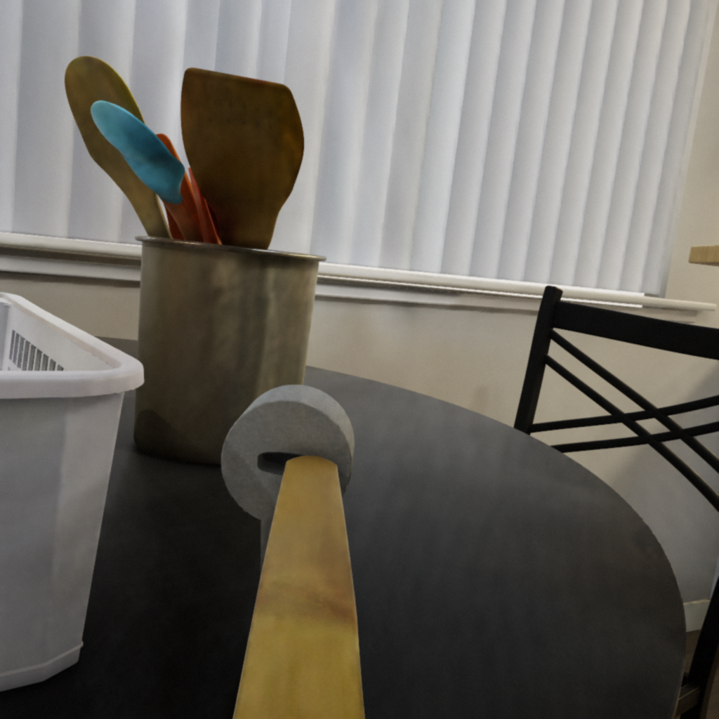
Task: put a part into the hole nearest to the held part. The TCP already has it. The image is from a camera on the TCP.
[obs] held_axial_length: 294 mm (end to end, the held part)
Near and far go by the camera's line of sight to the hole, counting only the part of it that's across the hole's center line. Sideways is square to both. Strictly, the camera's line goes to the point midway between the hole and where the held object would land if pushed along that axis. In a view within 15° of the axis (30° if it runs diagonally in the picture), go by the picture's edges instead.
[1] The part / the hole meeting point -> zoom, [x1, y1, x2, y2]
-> [230, 350, 430, 550]
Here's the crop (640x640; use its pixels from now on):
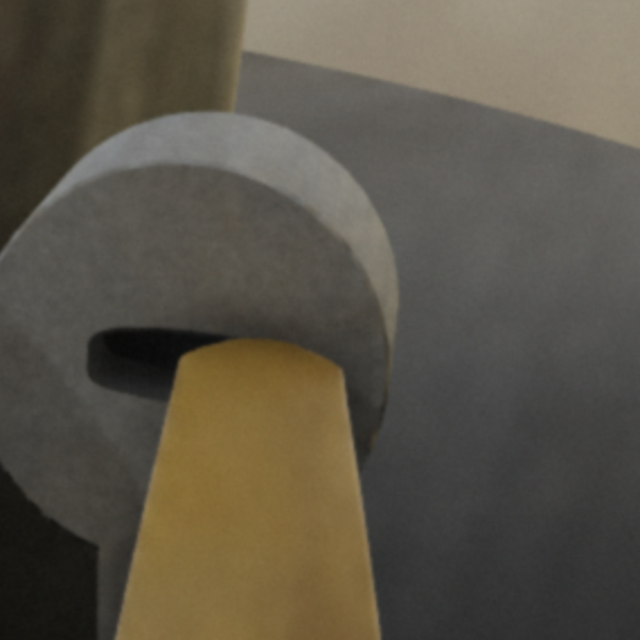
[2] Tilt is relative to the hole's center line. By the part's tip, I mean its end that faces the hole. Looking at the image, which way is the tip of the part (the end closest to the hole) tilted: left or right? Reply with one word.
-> left
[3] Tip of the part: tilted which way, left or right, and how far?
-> 4.1° to the left
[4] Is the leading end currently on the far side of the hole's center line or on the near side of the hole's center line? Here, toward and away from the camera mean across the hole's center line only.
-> Near side
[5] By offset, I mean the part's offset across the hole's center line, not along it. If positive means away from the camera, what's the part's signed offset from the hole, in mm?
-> -4.7 mm
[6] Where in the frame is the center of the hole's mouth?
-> (178, 366)
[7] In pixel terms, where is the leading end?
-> (260, 362)
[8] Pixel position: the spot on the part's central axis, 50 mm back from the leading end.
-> (251, 508)
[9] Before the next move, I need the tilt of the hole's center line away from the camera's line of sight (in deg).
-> 17.9 degrees
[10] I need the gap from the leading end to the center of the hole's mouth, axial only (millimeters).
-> 1.9 mm
